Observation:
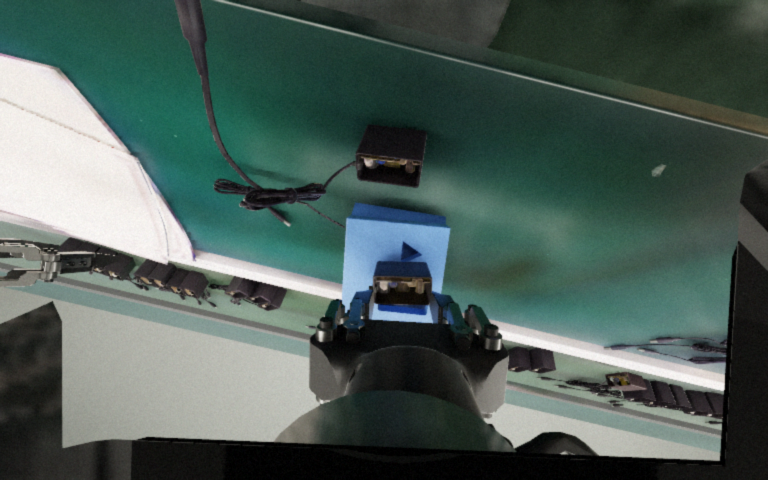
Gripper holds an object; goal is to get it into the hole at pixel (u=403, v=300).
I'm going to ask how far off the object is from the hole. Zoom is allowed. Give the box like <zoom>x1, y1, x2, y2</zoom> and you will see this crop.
<zoom>320, 200, 470, 350</zoom>
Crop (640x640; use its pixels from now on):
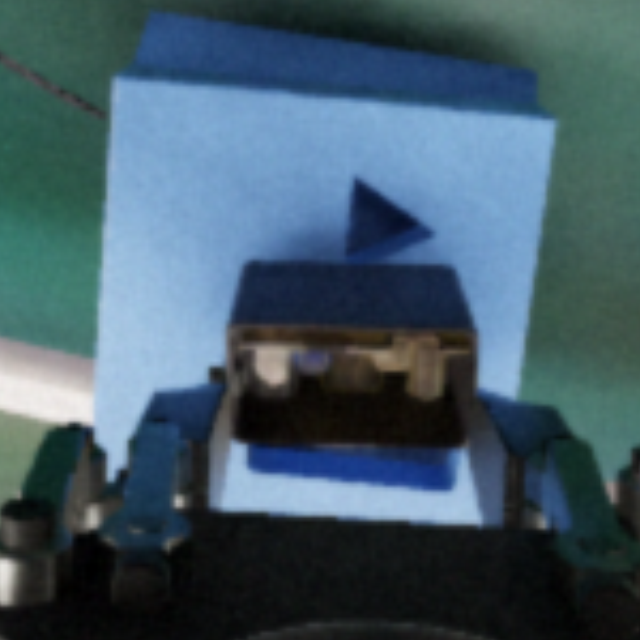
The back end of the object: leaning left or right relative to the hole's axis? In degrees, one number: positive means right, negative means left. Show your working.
Leading end at x=348, y=314
30 mm back along its center line: x=349, y=367
If it were straight, that would be at x=350, y=362
The difference has a component of 1.3 px left
At about 4.89 px/mm, that's 1.3 / 4.89 = 0.3 mm
Its back end leans asin(0.3 / 30) = 1° that way, so its leading end points right
=> -1
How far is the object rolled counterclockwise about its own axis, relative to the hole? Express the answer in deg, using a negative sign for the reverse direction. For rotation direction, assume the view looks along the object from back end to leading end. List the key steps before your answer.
Across its leading end, its midline runs from x=241, y=312 to x=456, y=317
Matched to the hole, that would run from x=241, y=303 to x=455, y=325
So it's rolled about 5° counterclockwise
=> 5
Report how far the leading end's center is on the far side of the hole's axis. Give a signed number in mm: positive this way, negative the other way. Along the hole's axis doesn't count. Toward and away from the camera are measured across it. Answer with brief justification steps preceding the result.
Leading end at x=348, y=314, hole at x=355, y=429
Gap along the axis ≈ 4.1 mm
Pushed straight in, it lands at x=347, y=309
Its miss has a component of 120.3 px closer to the camera
Scale that way ≈ 3.99 px/mm
Offset = 120.3 / 3.99 = 30.2 mm
=> -30.2
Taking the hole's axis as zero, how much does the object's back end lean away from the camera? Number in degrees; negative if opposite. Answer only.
2
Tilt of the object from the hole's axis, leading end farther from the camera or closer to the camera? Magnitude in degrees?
2° closer
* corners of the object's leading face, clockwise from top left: x=241, y=258, x=458, y=263, x=453, y=370, x=241, y=364
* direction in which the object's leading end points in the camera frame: [0.05, -0.23, 0.97]
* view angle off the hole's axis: 24°
